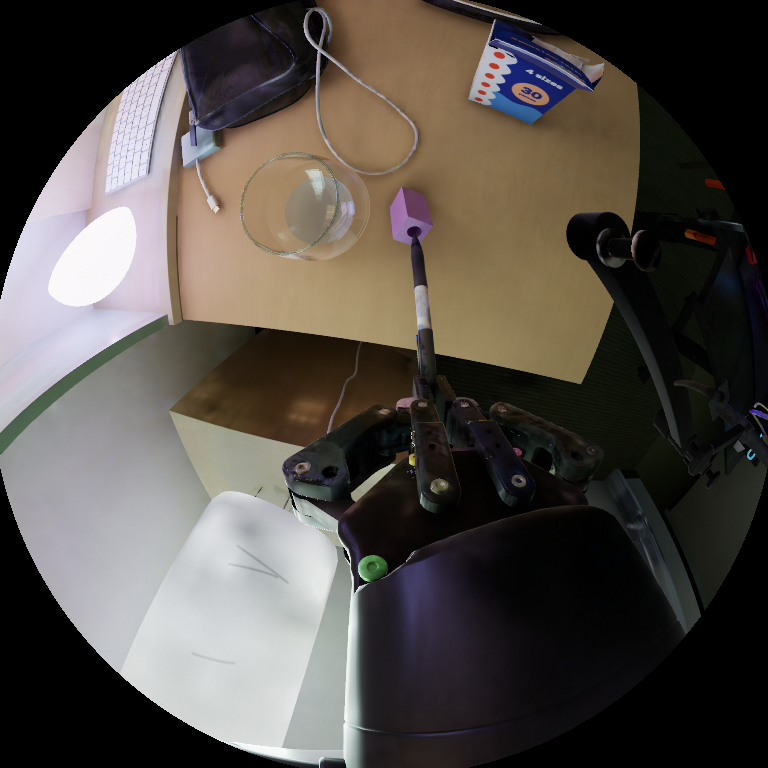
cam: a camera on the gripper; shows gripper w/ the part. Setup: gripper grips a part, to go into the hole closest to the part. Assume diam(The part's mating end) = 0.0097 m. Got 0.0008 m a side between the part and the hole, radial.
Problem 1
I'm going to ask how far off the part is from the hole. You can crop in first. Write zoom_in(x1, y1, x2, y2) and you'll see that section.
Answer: zoom_in(360, 180, 460, 280)
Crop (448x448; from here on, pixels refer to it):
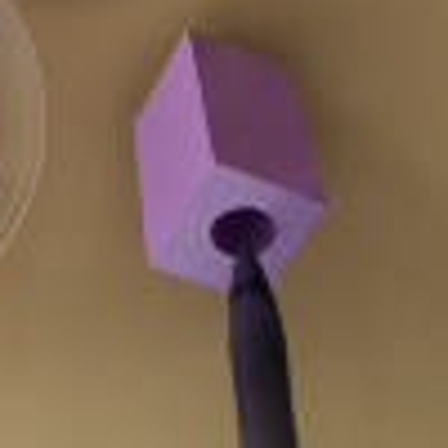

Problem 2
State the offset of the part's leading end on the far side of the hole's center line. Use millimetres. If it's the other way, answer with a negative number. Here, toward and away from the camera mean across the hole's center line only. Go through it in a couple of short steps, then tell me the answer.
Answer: Leading end at [243, 241], hole at [243, 232]
Gap along the axis ≈ 2.2 mm
Pushed straight in, it lands at [242, 234]
Its miss has a component of 1.3 px further from the camera
Scale that way ≈ 4.41 px/mm
Offset = 1.3 / 4.41 = 0.3 mm
So: 0.3

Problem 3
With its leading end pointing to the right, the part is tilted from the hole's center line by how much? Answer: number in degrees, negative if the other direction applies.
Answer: 2

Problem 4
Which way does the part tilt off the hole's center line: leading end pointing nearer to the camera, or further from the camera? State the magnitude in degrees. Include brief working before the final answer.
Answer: Leading end at [243, 241]
30 mm back along its center line: [261, 378]
If it were straight, that would be at [264, 354]
The difference has a component of 25.4 px further from the camera
At about 4.47 px/mm, that's 25.4 / 4.47 = 5.7 mm
Its back end leans asin(5.7 / 30) = 11° that way, so its leading end points nearer to the camera
So: nearer, 11 degrees
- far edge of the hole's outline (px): [248, 257]
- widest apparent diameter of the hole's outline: 66 px
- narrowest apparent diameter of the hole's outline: 50 px
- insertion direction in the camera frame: [-0.04, -0.93, 0.36]
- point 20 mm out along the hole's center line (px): [257, 304]
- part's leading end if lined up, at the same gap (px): [245, 240]
